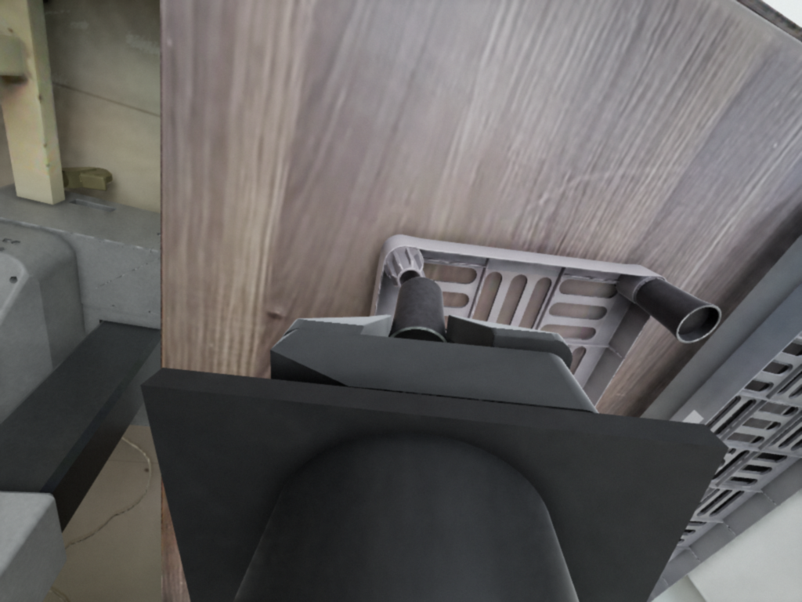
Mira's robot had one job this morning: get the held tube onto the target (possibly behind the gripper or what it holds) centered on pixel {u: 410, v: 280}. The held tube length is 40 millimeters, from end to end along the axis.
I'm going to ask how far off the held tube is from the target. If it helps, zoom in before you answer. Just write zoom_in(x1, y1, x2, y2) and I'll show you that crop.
zoom_in(370, 250, 470, 350)
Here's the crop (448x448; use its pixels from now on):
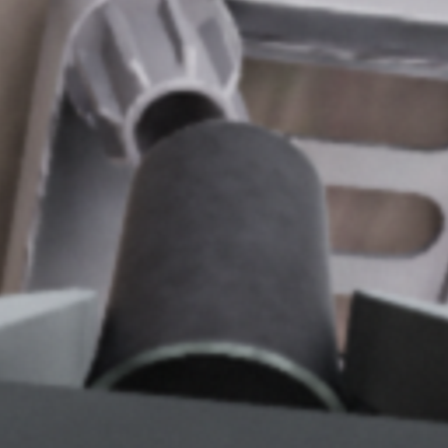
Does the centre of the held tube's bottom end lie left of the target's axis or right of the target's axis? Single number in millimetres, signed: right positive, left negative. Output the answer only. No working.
+2.6
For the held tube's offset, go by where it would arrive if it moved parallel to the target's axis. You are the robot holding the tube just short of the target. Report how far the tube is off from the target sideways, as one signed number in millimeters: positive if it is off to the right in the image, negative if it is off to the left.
+2.6 mm
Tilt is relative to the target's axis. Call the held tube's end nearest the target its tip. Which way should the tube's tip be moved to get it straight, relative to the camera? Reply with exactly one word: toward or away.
away
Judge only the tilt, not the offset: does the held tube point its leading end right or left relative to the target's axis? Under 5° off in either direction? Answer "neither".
Right
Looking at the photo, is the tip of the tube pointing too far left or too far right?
It's pointing too far right.
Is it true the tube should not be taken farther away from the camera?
Yes
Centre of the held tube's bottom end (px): (227, 193)
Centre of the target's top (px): (181, 134)
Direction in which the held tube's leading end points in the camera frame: [0.08, -0.63, 0.77]
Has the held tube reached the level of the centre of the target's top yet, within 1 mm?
No
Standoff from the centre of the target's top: 10.9 mm
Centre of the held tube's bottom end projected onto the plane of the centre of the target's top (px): (210, 150)
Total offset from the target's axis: 4.3 mm
